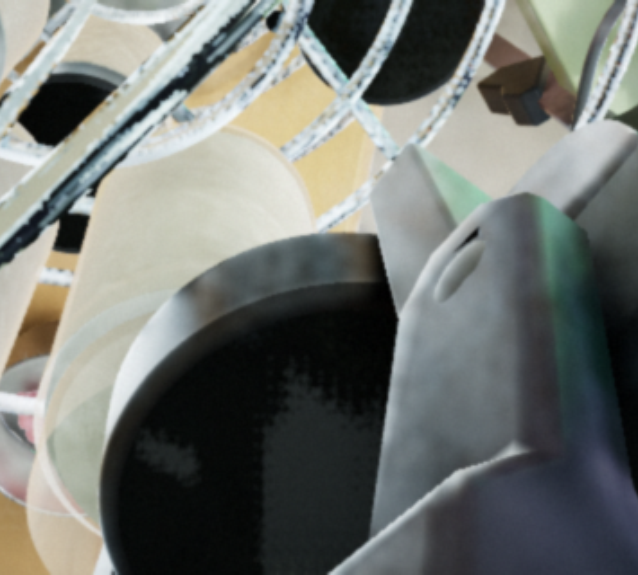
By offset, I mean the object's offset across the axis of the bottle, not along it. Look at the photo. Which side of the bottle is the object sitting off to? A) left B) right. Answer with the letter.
B

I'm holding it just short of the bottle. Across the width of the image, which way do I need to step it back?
To the left.

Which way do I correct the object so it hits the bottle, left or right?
left

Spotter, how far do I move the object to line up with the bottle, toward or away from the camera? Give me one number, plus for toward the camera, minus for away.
-14.6 mm

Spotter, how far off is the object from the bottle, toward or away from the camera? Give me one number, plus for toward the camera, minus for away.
+14.6 mm
